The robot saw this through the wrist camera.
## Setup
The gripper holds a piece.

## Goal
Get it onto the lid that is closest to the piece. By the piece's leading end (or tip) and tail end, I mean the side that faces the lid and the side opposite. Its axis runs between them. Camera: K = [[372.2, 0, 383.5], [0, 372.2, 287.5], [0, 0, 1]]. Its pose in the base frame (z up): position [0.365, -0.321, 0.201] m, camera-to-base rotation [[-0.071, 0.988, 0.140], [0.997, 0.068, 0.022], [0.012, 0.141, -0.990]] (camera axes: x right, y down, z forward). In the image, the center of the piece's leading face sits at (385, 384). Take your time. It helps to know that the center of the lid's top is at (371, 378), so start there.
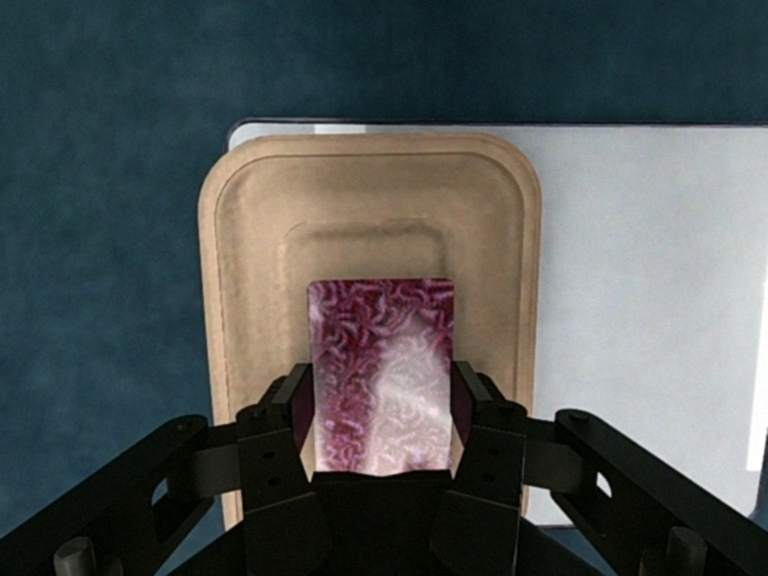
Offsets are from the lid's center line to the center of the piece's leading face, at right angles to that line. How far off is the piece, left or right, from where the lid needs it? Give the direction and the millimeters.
6.2 mm right

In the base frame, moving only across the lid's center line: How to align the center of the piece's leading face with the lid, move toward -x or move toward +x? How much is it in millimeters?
-x, 0.4 mm

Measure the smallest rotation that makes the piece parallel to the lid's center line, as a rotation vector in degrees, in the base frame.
[0, -2, 0]

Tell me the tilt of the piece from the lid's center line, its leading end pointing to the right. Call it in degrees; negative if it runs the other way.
0.0

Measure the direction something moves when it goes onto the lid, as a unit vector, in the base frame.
[0.00, 0.00, -1.00]

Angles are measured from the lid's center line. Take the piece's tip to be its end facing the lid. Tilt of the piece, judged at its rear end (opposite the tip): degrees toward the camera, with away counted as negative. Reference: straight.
-2.0°

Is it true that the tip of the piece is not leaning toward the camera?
No

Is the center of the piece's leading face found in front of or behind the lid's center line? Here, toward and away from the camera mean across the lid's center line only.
Behind

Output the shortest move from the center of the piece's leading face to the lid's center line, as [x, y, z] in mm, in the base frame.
[-0.4, -6.2, 0.0]

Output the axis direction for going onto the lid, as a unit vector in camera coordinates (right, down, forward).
[-0.01, -0.14, 0.99]

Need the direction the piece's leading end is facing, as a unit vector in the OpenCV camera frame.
[-0.01, -0.18, 0.98]

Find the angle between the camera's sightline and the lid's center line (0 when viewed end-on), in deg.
21.9°

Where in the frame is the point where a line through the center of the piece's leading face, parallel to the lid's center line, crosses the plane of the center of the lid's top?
(385, 380)
